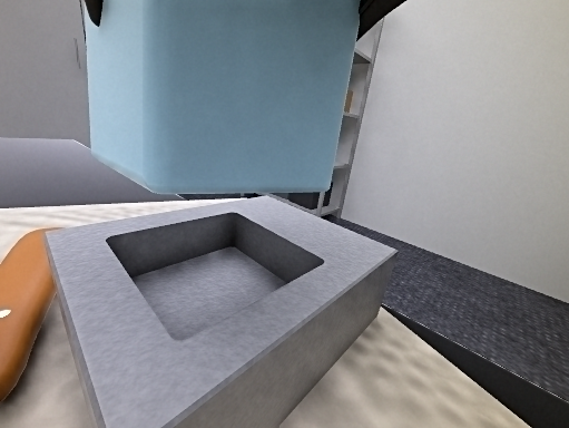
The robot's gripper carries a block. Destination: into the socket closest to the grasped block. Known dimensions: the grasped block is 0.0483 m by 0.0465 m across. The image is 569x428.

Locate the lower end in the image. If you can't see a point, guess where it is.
[212, 176]

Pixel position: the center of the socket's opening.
[217, 249]

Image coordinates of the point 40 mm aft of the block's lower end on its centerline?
[223, 7]

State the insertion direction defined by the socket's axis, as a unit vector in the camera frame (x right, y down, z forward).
[-0.12, 0.93, 0.35]

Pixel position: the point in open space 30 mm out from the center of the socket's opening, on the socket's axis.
[221, 155]

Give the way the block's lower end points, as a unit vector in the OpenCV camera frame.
[-0.14, 0.96, 0.23]

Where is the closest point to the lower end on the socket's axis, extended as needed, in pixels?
[220, 174]

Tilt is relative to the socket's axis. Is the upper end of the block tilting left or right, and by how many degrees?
Right, 2.3 degrees

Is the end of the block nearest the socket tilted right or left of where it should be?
left

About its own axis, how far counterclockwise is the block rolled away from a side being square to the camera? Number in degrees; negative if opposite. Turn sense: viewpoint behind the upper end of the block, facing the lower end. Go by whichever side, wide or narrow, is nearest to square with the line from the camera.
29.3

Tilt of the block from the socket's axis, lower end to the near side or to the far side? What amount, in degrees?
near side, 6.5°

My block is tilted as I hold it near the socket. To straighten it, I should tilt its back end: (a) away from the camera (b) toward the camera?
b

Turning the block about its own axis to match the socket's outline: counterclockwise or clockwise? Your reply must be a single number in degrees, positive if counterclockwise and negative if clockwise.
2.3

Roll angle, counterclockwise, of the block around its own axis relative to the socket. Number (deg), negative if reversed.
-2.3

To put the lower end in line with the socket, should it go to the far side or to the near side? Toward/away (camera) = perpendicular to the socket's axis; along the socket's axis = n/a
far side

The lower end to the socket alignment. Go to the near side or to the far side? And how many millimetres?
far side, 2.4 mm

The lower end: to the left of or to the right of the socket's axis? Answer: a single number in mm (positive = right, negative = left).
-2.2

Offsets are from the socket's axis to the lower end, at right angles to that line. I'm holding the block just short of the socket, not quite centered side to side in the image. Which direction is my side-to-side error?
Leftward.
